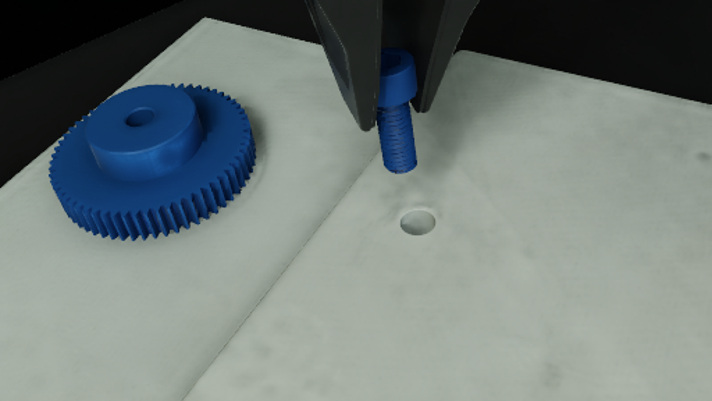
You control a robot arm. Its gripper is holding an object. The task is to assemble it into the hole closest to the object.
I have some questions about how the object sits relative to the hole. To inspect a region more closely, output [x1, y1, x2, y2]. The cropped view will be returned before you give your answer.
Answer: [330, 50, 560, 280]
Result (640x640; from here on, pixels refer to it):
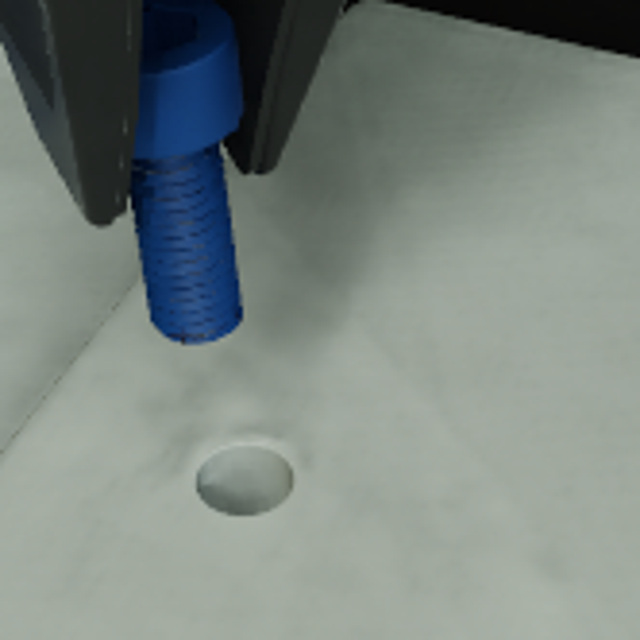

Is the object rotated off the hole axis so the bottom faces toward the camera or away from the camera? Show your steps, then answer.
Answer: Bottom at (196, 316)
20 mm back along its center line: (167, 122)
If it were straight, that would be at (180, 131)
The difference has a component of 11.7 px away from the camera
At about 7.5 px/mm, that's 11.7 / 7.5 = 1.6 mm
Its top leans asin(1.6 / 20) = 5° that way, so its bottom points toward the camera
=> toward

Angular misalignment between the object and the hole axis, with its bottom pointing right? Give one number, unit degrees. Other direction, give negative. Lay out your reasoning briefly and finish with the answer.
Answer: Bottom at (196, 316)
20 mm back along its center line: (167, 122)
If it were straight, that would be at (180, 131)
The difference has a component of 12.2 px left
At about 12.32 px/mm, that's 12.2 / 12.32 = 1.0 mm
Its top leans asin(1.0 / 20) = 3° that way, so its bottom points right
=> 3

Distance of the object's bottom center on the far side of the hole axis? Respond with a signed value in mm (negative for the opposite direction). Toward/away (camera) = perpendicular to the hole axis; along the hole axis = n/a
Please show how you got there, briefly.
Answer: Bottom at (196, 316), hole at (244, 478)
Gap along the axis ≈ 18.6 mm
Pushed straight in, it lands at (209, 465)
Its miss has a component of 16.0 px away from the camera
Scale that way ≈ 7.78 px/mm
Offset = 16.0 / 7.78 = 2.1 mm
=> 2.1
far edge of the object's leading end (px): (195, 288)
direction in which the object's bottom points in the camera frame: [0.15, 0.76, 0.63]
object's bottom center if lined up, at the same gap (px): (233, 329)
